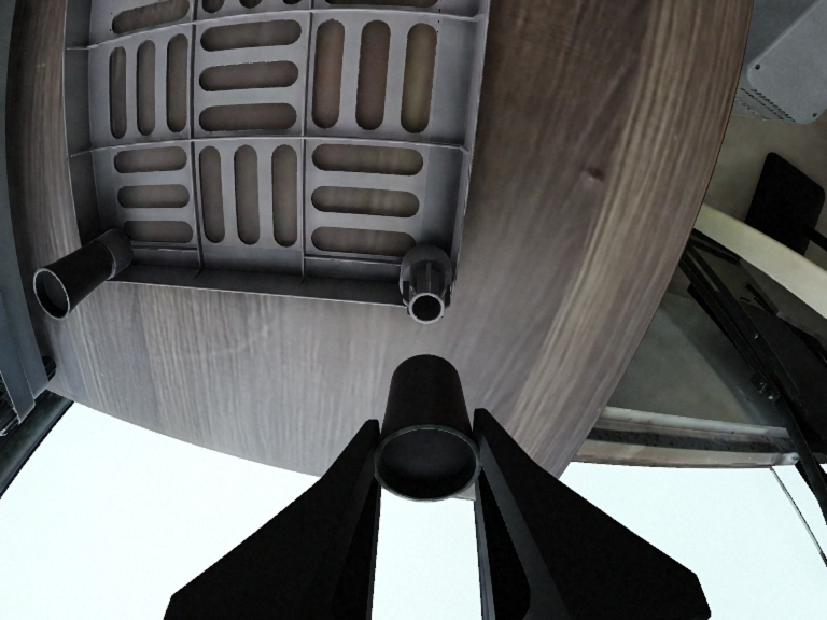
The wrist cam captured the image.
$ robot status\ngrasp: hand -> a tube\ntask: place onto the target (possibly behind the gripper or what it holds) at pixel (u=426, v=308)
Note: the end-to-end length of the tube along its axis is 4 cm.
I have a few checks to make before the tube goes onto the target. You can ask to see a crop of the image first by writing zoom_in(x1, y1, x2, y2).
zoom_in(290, 260, 560, 530)
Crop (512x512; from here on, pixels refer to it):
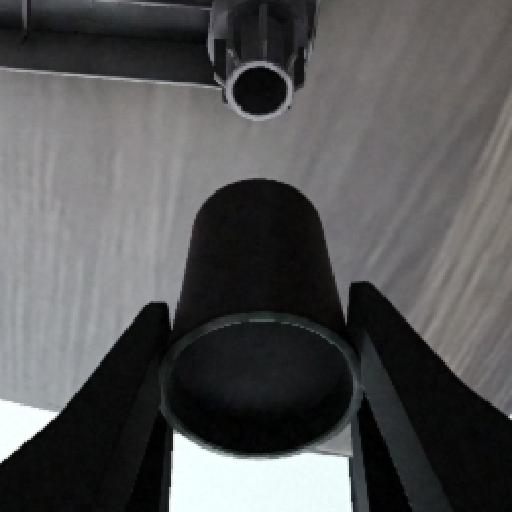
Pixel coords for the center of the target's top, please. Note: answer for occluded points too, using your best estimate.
(259, 90)
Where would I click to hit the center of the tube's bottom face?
(257, 231)
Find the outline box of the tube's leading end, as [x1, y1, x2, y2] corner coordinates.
[192, 174, 322, 283]
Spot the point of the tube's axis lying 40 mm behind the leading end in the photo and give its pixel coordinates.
(260, 393)
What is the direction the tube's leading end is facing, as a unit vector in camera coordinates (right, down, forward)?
[0.02, -0.38, 0.92]
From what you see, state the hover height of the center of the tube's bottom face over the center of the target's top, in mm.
35.7 mm
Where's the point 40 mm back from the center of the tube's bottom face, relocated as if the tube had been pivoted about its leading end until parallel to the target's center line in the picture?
(258, 415)
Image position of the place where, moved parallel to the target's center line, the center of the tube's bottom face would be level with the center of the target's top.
(256, 125)
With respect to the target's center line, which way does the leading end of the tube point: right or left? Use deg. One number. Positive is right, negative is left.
0
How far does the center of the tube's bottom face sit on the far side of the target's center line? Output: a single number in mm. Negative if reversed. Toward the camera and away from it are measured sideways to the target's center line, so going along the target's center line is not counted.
8.4
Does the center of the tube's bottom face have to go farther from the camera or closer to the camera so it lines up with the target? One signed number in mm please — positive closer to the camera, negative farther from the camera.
8.4
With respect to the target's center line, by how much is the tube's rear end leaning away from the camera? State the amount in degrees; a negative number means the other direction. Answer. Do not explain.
-6
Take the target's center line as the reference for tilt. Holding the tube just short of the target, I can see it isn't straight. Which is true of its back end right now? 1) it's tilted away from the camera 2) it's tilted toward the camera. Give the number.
2
